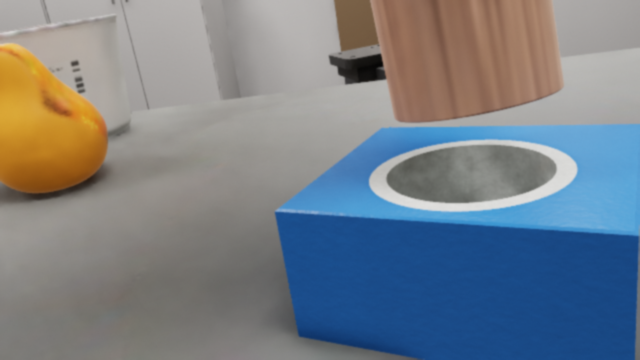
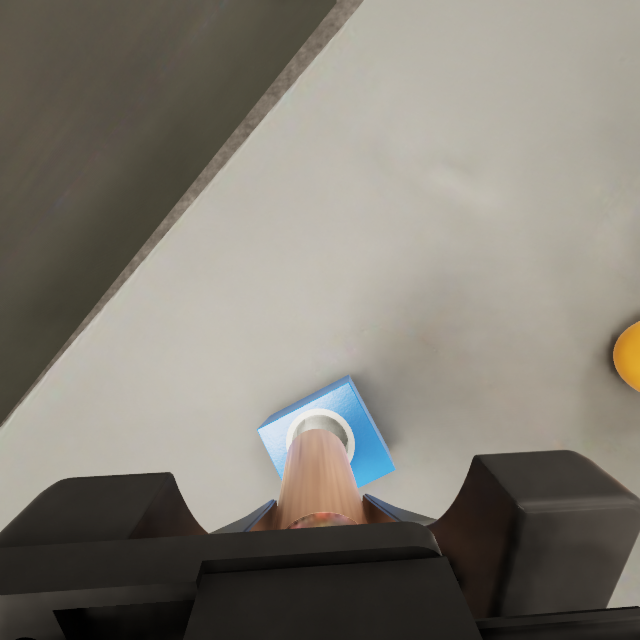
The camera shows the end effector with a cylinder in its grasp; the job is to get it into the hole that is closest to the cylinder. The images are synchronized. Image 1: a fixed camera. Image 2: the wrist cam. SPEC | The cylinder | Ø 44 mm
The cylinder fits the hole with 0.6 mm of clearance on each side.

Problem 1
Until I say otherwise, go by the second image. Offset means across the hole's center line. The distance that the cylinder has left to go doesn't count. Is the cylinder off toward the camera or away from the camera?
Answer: away from the camera
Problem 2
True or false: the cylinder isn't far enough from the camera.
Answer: False
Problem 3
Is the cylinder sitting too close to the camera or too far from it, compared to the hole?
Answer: Too far
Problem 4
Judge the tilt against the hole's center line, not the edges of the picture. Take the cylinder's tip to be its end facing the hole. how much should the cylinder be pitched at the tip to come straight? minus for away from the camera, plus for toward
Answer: +2.0°
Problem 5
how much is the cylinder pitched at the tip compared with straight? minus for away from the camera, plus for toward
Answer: -2.0°
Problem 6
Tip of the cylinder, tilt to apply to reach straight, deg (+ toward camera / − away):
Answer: 2.0°
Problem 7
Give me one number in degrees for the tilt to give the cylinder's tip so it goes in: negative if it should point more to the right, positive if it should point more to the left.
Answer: -7.8°
